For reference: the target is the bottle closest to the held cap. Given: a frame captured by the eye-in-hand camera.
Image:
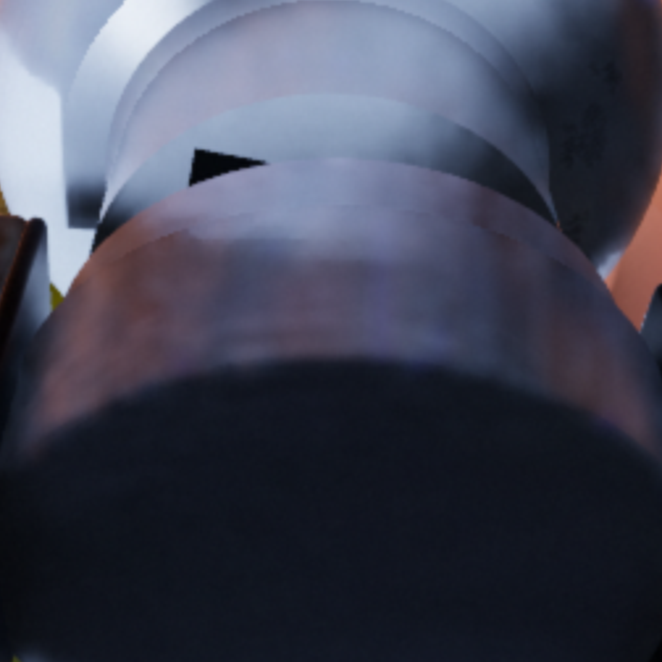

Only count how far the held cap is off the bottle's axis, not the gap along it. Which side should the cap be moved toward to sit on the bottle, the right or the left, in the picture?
left
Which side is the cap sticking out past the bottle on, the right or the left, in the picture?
right
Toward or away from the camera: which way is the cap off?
Away from the camera
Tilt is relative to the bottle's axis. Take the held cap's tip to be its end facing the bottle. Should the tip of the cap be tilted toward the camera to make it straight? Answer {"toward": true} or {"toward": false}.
{"toward": false}
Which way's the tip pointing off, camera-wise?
Toward the camera.
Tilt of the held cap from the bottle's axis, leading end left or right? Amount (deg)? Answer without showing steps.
1° right
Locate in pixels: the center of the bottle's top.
[326, 314]
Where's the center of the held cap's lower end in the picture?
[335, 391]
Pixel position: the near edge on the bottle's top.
[324, 90]
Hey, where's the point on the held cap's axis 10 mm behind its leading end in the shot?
[334, 516]
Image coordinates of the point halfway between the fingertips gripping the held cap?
[333, 368]
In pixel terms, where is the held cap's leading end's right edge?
[623, 393]
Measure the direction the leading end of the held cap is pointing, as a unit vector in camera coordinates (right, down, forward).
[0.04, -0.71, 0.70]
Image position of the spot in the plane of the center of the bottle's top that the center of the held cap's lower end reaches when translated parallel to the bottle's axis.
[335, 341]
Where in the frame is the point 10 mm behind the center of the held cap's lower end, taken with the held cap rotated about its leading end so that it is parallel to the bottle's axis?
[337, 503]
